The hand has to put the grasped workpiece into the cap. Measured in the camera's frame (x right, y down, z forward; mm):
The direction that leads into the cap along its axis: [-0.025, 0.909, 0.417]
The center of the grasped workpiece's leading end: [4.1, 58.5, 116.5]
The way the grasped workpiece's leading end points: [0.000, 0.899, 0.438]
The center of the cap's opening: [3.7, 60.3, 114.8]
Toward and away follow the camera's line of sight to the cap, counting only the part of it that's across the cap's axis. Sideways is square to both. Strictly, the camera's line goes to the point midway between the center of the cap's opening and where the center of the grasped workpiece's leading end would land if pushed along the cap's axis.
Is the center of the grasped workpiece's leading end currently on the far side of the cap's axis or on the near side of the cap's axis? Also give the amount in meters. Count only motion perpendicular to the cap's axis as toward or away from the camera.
far side, 0.002 m
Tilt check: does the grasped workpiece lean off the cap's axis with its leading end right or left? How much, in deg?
right, 1.3°
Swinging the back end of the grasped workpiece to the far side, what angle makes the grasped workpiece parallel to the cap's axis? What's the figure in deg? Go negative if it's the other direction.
1.5
